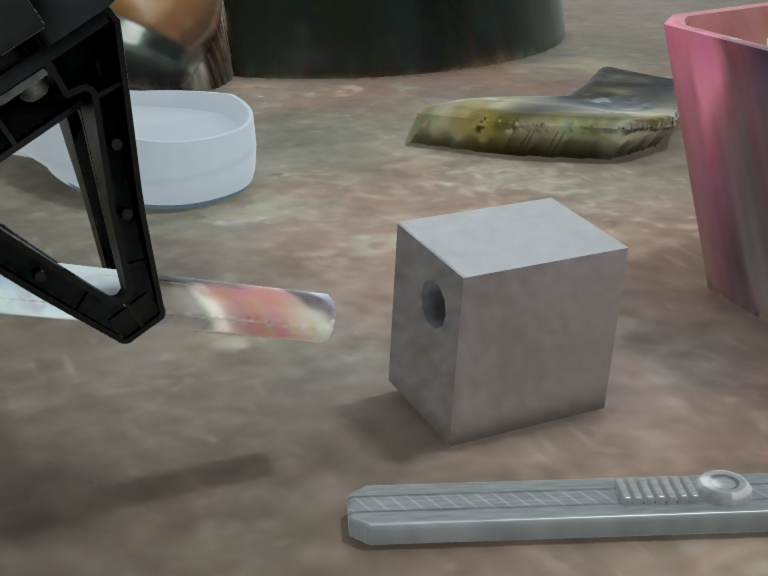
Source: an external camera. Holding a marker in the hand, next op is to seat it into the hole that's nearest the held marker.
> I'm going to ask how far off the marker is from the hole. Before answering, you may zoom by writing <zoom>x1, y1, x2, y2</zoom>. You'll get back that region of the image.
<zoom>140, 130, 520, 510</zoom>
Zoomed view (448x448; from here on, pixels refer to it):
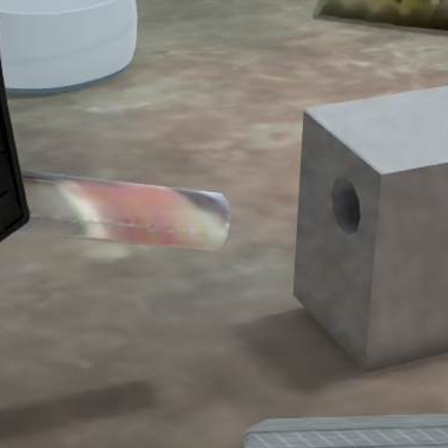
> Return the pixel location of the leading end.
(217, 222)
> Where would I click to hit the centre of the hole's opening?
(345, 205)
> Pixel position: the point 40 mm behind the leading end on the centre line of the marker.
(58, 205)
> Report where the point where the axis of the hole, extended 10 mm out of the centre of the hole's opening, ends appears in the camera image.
(310, 212)
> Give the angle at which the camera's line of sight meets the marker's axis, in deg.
64 degrees
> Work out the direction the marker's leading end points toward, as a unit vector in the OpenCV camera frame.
[0.87, 0.10, 0.47]
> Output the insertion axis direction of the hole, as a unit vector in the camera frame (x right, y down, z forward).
[0.89, -0.16, 0.42]
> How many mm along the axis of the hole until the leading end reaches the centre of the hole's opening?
34.7 mm
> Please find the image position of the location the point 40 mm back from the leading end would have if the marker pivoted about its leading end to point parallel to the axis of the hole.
(56, 252)
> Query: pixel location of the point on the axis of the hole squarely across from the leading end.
(218, 229)
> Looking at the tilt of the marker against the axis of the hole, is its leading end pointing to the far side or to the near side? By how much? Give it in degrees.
Far side, 5 degrees
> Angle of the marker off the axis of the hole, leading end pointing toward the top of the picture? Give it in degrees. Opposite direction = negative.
-15
